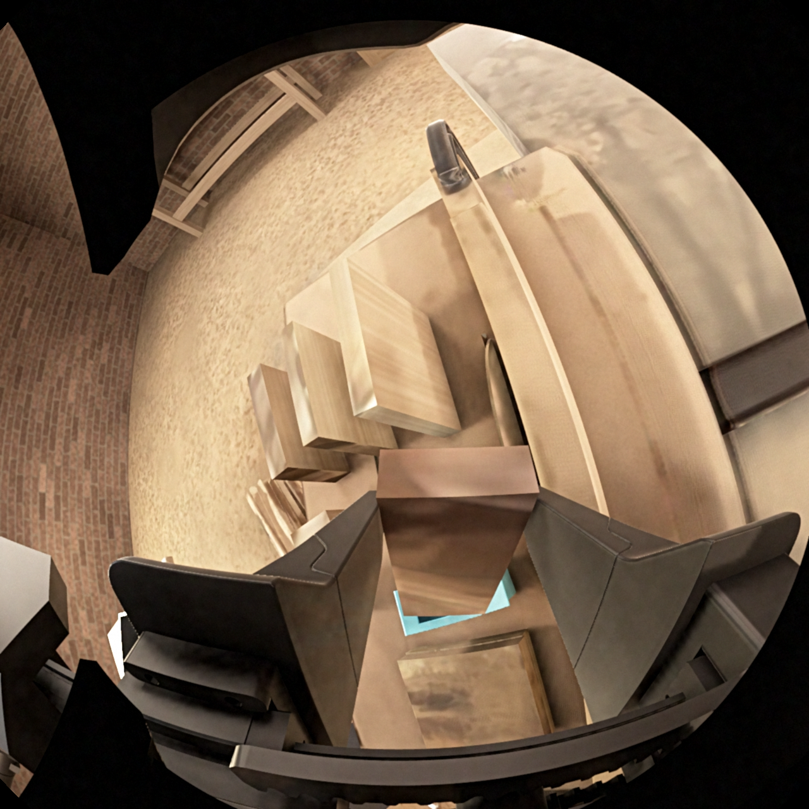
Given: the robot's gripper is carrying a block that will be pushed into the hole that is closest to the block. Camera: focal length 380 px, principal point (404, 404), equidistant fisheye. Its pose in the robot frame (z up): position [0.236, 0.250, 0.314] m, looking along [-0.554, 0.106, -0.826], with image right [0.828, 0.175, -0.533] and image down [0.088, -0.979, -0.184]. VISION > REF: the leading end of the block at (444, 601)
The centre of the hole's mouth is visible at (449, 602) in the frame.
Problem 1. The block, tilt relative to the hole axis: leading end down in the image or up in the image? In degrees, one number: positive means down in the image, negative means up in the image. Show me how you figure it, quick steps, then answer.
Leading end at (444, 601)
50 mm back along its center line: (448, 567)
If it were straight, that would be at (445, 602)
The difference has a component of 34.6 px up in the image
At about 2.38 px/mm, that's 34.6 / 2.38 = 14.5 mm
Its tail end leans asin(14.5 / 50) = 17° that way, so its leading end points down in the image
Final answer: 17
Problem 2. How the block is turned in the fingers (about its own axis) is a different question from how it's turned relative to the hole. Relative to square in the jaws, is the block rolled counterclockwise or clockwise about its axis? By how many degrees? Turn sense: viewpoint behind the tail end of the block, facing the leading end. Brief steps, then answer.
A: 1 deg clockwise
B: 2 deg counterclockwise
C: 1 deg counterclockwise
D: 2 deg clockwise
Across its leading end, its midline runs from (404, 602) to (483, 599)
Square in the fingers, that would run from (404, 603) to (483, 598)
So it's rolled about 2° clockwise
Final answer: D
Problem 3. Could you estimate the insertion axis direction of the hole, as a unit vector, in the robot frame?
[-0.37, -0.38, -0.85]
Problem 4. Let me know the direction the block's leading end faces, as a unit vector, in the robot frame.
[-0.27, -0.63, -0.73]
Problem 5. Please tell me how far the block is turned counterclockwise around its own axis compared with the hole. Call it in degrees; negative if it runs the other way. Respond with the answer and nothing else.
-15
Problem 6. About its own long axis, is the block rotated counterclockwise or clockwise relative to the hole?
Clockwise
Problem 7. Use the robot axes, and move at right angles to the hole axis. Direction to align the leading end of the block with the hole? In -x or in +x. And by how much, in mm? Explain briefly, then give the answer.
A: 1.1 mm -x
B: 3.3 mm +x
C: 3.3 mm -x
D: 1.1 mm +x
Move right ≈ 3.5 mm, along [0.86, 0.21, -0.46]
Move down in the image ≈ 0.9 mm, along [0.35, -0.90, 0.25]
x: 3.5 × 0.86 + 0.9 × 0.35 = 3.3 mm
Final answer: B
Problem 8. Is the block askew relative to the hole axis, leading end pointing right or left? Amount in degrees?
Left, 1 deg
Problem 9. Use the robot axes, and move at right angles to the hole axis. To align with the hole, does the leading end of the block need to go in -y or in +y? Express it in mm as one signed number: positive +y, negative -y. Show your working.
Move right ≈ 3.5 mm, along [0.86, 0.21, -0.46]
Move down in the image ≈ 0.9 mm, along [0.35, -0.90, 0.25]
y: 3.5 × 0.21 + 0.9 × -0.9 = -0.1 mm
Final answer: -0.1
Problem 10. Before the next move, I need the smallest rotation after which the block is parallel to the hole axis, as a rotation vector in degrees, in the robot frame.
[15, 2, -7]
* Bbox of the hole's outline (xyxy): [411, 579, 486, 624]
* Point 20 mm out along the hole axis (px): (450, 602)
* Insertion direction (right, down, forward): [0.09, 0.49, 0.87]
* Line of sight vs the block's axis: 17 deg
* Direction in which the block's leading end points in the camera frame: [0.06, 0.72, 0.69]
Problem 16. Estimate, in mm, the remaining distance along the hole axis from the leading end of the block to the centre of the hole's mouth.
Can't tell exactly when looking along the axis: about 16 to 41 mm. A side view would settle it.
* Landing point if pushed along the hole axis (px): (443, 601)
